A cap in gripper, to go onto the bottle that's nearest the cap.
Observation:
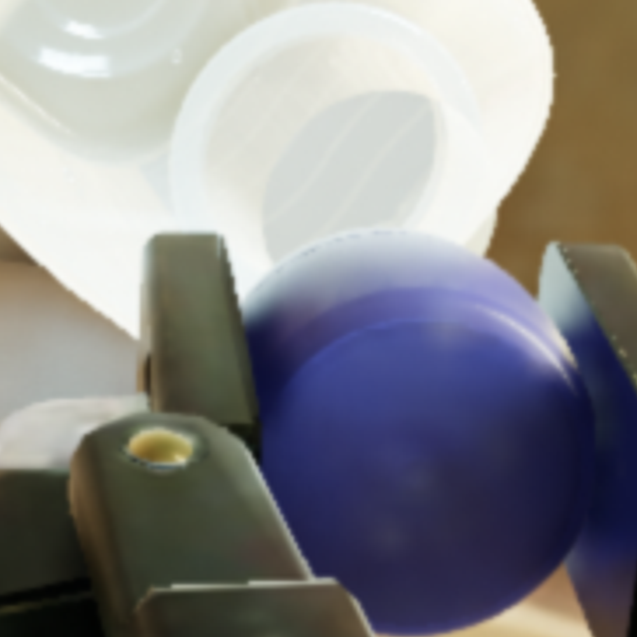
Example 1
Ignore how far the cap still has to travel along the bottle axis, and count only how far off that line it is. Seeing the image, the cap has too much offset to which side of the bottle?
The left
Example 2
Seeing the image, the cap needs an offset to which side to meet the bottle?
The right
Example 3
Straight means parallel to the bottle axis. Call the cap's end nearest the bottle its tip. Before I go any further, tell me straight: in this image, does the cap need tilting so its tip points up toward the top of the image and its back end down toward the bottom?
Yes
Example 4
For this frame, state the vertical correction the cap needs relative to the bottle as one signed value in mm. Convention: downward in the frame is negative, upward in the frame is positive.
+12 mm
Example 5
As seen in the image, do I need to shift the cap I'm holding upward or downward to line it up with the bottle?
upward
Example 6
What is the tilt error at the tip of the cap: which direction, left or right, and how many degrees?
Right, 9°
